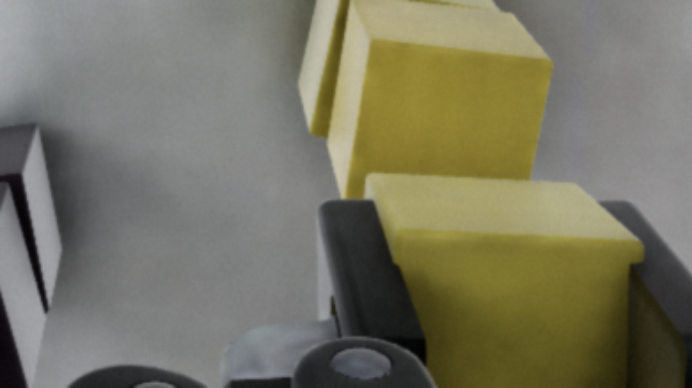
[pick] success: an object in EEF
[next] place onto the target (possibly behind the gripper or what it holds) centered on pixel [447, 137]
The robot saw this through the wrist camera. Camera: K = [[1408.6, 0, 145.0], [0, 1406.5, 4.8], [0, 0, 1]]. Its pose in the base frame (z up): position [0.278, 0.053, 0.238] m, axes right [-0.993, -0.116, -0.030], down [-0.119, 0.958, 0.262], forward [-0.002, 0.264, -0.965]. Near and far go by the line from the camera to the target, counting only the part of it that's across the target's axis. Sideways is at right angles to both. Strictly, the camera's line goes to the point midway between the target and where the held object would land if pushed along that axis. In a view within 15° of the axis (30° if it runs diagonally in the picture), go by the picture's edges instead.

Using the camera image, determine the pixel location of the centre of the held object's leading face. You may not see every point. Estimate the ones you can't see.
x=463, y=278

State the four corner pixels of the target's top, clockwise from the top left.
x=370, y=38, x=556, y=61, x=521, y=232, x=341, y=211

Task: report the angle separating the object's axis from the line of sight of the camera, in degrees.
21 degrees

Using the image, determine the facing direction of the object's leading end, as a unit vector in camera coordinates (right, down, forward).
[0.02, -0.12, 0.99]

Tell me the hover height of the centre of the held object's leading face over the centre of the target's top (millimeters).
28.1 mm

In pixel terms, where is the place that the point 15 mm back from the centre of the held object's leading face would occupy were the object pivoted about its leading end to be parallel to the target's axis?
x=488, y=338

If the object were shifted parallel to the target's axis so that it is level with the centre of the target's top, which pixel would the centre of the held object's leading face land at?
x=426, y=189

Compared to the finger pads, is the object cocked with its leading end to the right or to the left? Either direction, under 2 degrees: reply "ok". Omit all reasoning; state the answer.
ok

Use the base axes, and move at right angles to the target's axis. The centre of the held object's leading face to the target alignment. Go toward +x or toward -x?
-x

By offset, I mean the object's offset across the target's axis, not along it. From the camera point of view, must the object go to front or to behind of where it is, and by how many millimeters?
To front, 5.9 mm

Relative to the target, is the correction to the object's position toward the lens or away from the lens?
Toward the lens

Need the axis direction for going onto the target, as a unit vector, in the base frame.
[0.00, 0.00, -1.00]

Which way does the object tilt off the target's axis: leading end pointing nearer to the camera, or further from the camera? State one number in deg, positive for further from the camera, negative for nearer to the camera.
+7

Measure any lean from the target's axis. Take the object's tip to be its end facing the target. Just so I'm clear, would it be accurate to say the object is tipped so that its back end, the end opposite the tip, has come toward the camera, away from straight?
Yes

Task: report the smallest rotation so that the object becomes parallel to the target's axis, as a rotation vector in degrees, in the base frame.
[-8, -1, 0]

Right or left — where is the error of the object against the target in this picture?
Left

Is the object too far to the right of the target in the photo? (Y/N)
N

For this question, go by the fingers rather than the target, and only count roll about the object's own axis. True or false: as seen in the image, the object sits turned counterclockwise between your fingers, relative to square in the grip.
False

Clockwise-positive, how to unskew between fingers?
-3°

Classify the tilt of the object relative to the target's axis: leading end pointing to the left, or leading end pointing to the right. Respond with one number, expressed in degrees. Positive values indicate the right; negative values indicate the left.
-4

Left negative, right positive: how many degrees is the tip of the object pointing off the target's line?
-4°

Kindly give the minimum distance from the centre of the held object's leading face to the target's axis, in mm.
8.2 mm
